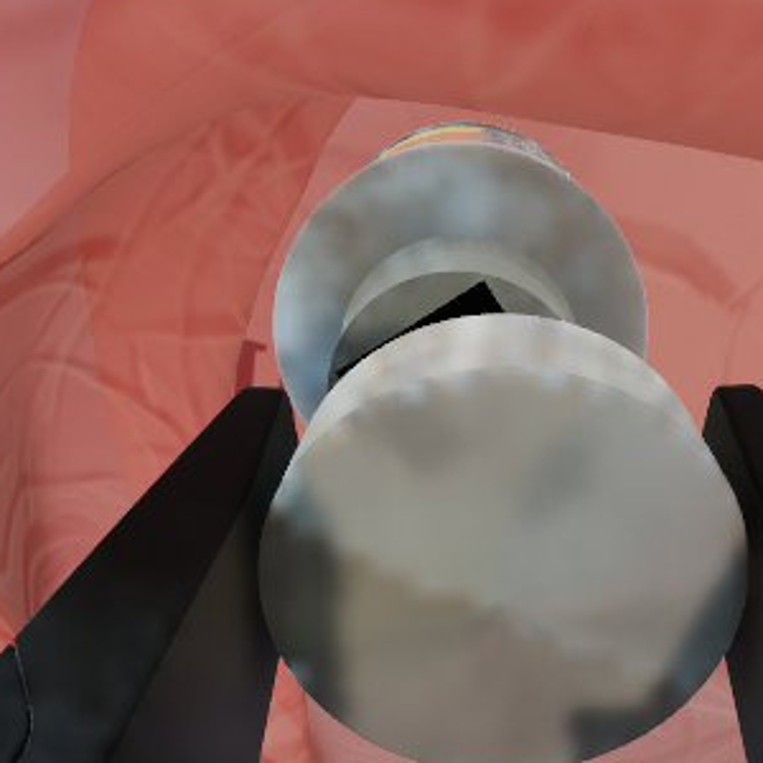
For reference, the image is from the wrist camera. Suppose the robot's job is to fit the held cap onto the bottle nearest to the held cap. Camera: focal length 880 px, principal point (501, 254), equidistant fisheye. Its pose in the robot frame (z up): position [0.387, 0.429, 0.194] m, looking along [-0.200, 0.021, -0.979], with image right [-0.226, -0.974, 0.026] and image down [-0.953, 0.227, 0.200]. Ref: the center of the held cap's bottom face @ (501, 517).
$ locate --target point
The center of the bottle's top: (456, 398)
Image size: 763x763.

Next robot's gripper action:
Shift the held cap 0.005 m left and 0.002 m towards the camera. Then slide it straight on.

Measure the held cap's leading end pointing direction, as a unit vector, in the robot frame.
[0.00, -0.01, -1.00]

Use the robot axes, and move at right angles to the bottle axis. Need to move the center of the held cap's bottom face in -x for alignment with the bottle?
No

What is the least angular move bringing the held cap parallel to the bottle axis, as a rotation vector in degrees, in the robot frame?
[0, 0, 0]

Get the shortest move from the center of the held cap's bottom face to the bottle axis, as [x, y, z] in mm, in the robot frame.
[3.2, 4.1, 0.0]

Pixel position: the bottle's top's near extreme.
(456, 270)

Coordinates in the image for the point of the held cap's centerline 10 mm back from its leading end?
(503, 574)

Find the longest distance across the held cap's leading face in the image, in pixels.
418

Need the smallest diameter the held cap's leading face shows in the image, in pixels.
364

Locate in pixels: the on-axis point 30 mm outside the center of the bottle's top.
(448, 520)

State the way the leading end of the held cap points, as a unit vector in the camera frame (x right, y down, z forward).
[-0.02, -0.20, 0.98]

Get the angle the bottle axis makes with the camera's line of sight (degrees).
21

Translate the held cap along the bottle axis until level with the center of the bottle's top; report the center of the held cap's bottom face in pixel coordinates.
(496, 415)

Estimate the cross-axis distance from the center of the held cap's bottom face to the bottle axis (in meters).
0.005
